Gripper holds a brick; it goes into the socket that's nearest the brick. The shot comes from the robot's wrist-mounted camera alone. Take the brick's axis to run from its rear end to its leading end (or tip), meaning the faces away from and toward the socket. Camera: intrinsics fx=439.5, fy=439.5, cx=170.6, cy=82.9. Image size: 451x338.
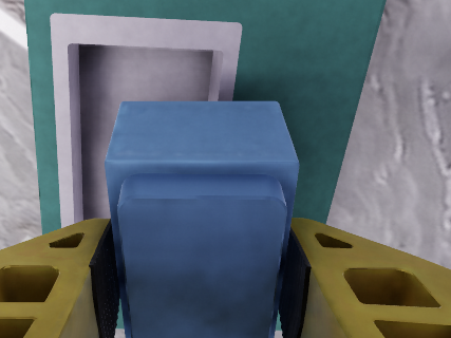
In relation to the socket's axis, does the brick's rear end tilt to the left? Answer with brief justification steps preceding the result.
Leading end at [198, 218]
20 mm back along its center line: [199, 295]
If it were straight, that would be at [207, 290]
The difference has a component of 7.6 px to the left
At about 5.19 px/mm, that's 7.6 / 5.19 = 1.5 mm
Its rear end leans asin(1.5 / 20) = 4° that way, so its leading end points to the right
Final answer: Yes
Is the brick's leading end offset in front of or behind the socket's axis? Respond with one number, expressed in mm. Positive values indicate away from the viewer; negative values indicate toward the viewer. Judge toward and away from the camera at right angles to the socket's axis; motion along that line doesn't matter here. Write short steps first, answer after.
Leading end at [198, 218], socket at [141, 170]
Gap along the axis ≈ 12.5 mm
Pushed straight in, it lands at [193, 184]
Its miss has a component of 16.1 px away from the viewer
Scale that way ≈ 3.19 px/mm
Offset = 16.1 / 3.19 = 5.0 mm
Final answer: +5.0
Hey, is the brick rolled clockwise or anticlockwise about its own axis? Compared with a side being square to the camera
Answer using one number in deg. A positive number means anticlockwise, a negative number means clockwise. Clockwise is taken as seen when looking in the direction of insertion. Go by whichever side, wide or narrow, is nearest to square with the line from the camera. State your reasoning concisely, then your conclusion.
Across its leading end, its midline runs from [130, 217] to [266, 218]
Square to the camera, that would run from [130, 218] to [266, 217]
So it's rolled about 1° clockwise
Final answer: -1
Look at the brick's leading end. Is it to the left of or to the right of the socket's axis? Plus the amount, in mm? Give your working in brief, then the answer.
Leading end at [198, 218], socket at [141, 170]
Gap along the axis ≈ 12.5 mm
Pushed straight in, it lands at [193, 184]
Its miss has a component of 51.9 px to the right
Scale that way ≈ 3.9 px/mm
Offset = 51.9 / 3.9 = 13.3 mm
Final answer: Right, 13.3 mm
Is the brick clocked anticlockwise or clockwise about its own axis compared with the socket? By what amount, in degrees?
Anticlockwise, 5°
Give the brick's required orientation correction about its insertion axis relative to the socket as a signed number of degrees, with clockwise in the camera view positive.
5°
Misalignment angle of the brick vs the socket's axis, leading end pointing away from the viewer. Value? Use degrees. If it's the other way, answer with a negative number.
-4
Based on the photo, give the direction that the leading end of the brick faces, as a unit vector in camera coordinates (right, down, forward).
[0.04, -0.48, 0.88]
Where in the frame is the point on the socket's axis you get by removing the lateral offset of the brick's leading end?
[139, 203]
